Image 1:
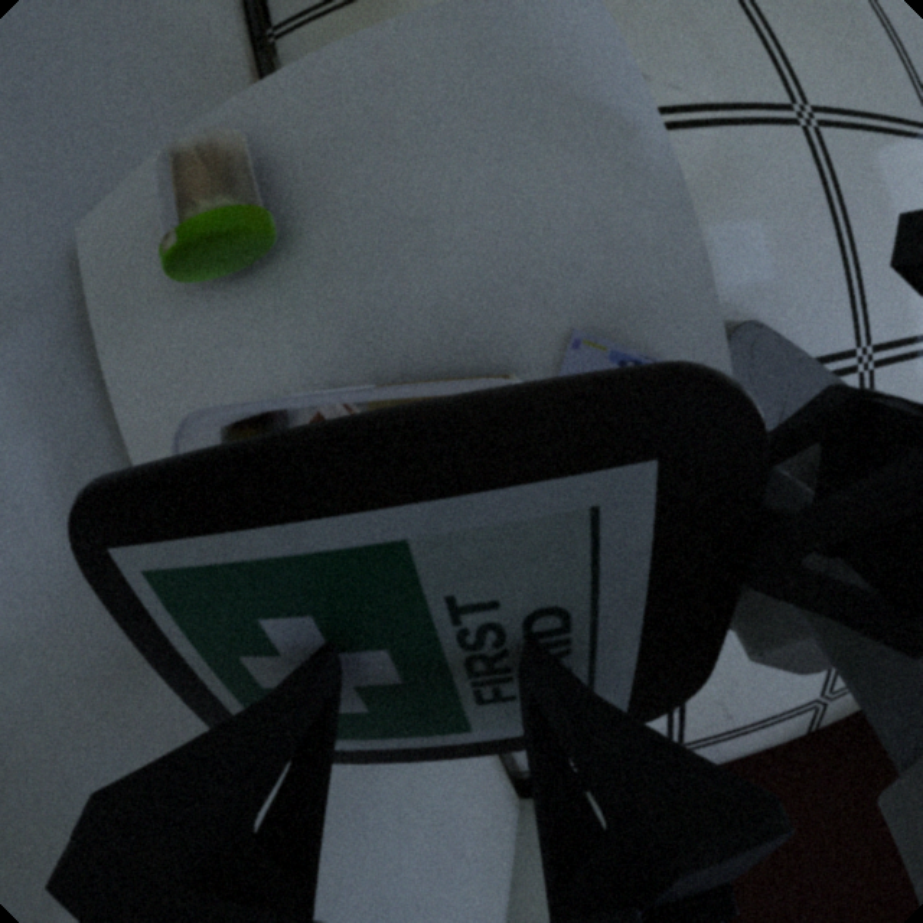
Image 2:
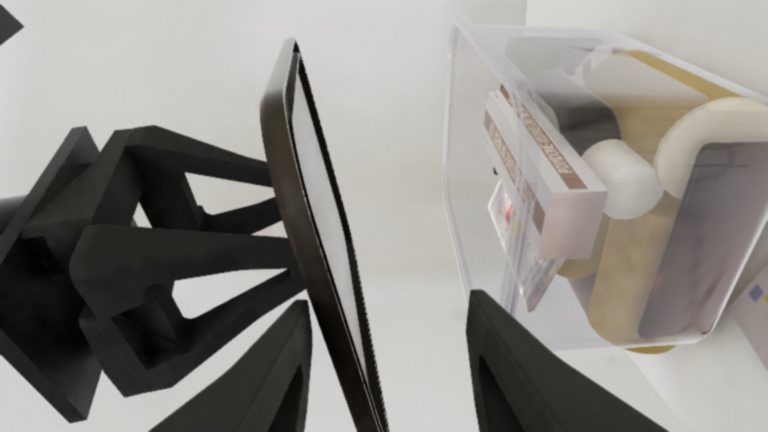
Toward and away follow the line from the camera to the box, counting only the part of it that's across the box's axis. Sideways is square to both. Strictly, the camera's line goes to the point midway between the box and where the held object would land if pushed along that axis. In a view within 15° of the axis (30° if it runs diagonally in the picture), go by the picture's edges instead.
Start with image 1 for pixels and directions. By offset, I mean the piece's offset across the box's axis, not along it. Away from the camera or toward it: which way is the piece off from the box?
toward
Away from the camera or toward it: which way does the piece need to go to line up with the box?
away
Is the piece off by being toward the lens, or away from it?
Toward the lens, 28.6 mm.
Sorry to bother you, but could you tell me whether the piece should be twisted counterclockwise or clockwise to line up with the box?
Clockwise
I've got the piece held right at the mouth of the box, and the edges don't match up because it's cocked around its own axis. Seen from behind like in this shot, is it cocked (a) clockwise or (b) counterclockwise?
b
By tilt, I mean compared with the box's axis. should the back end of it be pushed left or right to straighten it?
left
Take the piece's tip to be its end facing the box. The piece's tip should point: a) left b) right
b
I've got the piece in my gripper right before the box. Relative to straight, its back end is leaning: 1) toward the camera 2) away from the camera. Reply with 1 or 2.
2
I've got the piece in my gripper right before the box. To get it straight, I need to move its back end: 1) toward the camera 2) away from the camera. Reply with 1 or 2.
1
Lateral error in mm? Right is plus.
35.1 mm
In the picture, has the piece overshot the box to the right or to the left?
It has overshot to the right.
